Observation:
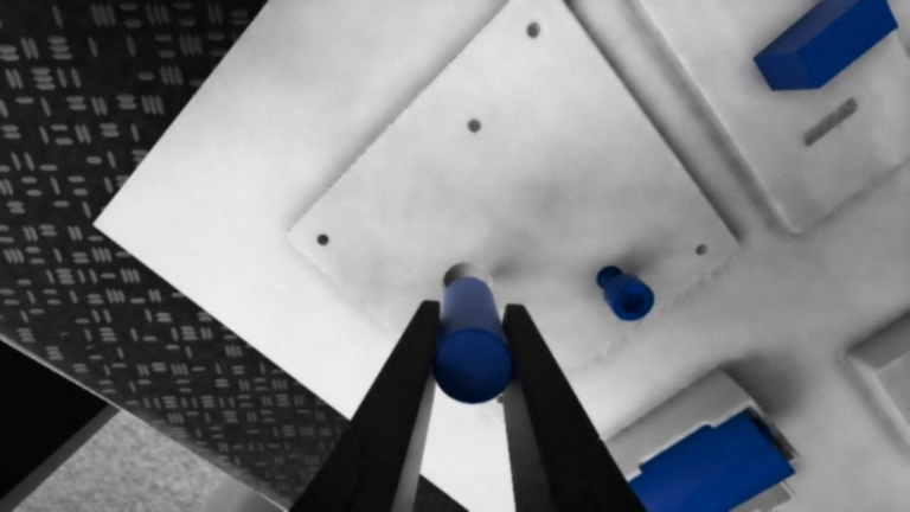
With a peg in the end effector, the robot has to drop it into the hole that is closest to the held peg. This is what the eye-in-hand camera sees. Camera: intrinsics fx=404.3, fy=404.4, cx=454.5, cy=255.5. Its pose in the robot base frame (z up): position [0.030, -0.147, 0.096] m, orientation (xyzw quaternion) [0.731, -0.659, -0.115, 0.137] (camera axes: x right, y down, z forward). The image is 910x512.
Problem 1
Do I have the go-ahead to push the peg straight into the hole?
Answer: Not yet. Tilt the peg's tail end 12° away from the camera, pivoting on its leading end. Then push it straight in.
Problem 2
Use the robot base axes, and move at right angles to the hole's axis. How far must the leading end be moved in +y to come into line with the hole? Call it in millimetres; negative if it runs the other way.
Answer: 0
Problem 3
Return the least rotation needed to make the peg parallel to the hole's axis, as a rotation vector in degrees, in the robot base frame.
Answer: [3, -11, 0]
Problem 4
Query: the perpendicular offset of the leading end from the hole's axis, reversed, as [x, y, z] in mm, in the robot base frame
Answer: [-0.4, -0.3, 0.0]
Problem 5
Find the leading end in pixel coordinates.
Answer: (468, 301)
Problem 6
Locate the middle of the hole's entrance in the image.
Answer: (467, 285)
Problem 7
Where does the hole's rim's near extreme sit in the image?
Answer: (465, 262)
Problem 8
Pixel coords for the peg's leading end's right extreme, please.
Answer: (493, 298)
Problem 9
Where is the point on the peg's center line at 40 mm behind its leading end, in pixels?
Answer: (471, 349)
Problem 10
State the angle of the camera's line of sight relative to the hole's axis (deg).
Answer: 25°
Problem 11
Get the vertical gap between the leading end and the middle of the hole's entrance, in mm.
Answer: 13 mm
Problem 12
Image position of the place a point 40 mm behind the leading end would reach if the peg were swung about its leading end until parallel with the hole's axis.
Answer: (475, 382)
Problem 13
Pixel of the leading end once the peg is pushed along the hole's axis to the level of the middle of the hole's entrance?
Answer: (466, 283)
